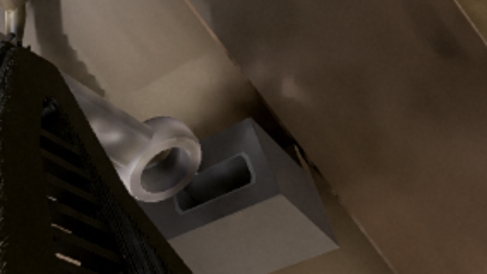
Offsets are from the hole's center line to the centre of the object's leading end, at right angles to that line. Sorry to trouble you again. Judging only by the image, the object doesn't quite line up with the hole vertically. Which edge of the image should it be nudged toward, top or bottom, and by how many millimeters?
Top, 3.3 mm

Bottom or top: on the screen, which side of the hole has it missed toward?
bottom

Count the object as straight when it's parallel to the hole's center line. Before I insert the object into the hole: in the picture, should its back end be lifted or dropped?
Lifted

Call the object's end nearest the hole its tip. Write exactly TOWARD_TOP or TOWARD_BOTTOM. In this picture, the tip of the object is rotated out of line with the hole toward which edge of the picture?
TOWARD_TOP

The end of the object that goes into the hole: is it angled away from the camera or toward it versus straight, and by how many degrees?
Away from the camera, 3.4°

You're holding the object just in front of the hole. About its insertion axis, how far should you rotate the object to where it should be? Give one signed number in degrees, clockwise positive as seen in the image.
+20.3°

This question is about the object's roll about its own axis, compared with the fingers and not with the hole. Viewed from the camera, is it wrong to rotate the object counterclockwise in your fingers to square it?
Yes
